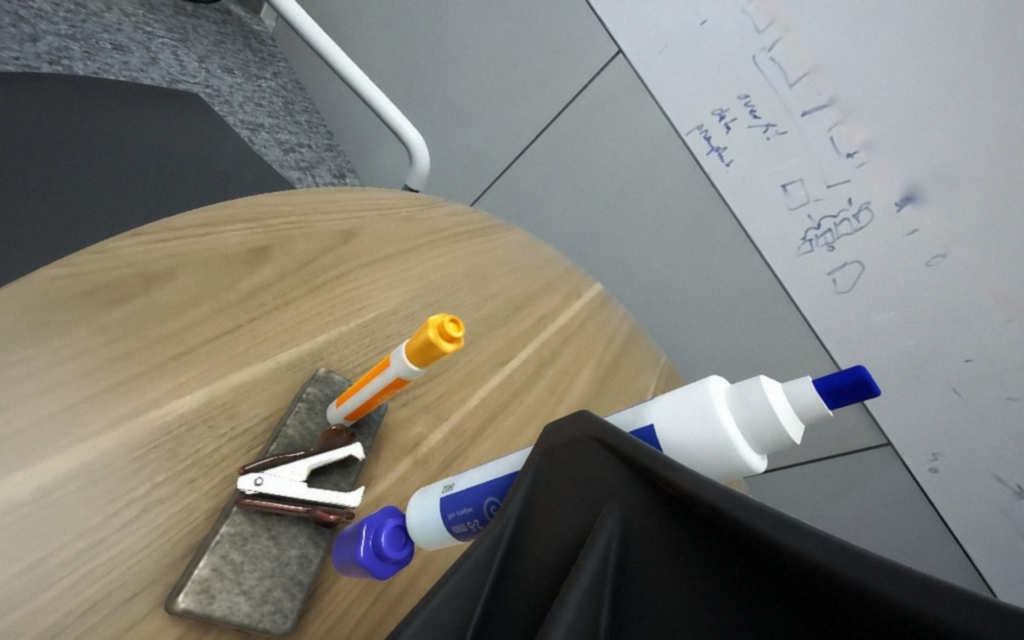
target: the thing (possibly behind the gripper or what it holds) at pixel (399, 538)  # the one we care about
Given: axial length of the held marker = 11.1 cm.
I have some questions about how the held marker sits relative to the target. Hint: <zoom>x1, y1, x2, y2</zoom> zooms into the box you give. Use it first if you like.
<zoom>340, 400, 560, 620</zoom>
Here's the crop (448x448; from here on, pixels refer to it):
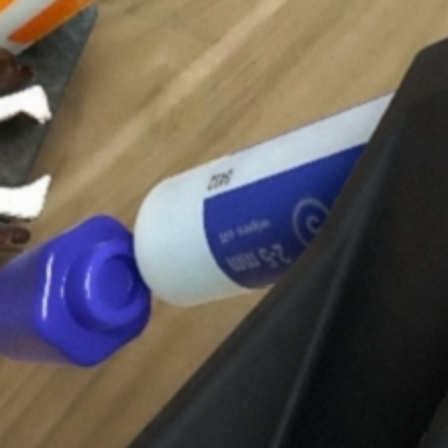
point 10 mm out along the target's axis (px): (157, 270)
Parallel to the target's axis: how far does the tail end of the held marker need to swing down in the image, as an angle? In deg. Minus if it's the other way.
0
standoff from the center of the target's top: 4 mm
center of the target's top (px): (120, 281)
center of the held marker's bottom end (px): (184, 238)
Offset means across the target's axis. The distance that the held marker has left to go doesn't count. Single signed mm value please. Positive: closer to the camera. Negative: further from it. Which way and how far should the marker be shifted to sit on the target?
9
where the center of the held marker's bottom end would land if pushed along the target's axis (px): (171, 242)
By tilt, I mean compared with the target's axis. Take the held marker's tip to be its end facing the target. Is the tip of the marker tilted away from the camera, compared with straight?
No
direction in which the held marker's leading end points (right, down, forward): [-0.71, 0.45, 0.54]
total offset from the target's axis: 9 mm
